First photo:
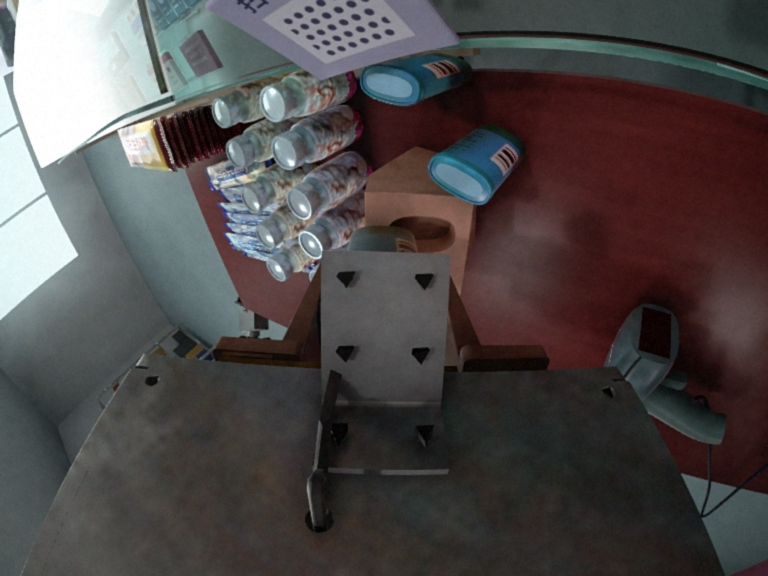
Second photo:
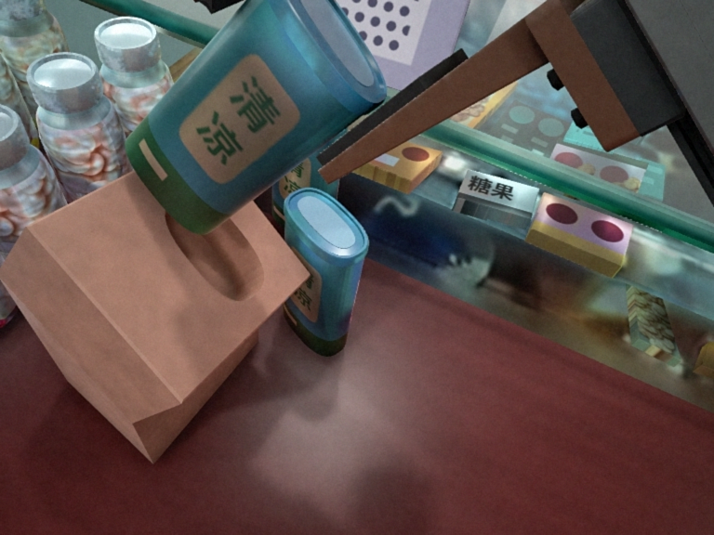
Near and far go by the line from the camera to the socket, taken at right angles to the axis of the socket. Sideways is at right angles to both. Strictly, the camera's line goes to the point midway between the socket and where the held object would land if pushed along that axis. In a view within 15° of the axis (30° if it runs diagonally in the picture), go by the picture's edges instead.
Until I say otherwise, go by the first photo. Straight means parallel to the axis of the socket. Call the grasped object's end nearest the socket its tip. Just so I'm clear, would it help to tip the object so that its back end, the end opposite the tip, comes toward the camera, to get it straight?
No
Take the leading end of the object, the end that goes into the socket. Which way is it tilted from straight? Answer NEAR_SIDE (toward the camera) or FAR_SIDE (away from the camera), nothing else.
FAR_SIDE
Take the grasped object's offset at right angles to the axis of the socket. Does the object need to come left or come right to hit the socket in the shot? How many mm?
Right, 24.4 mm
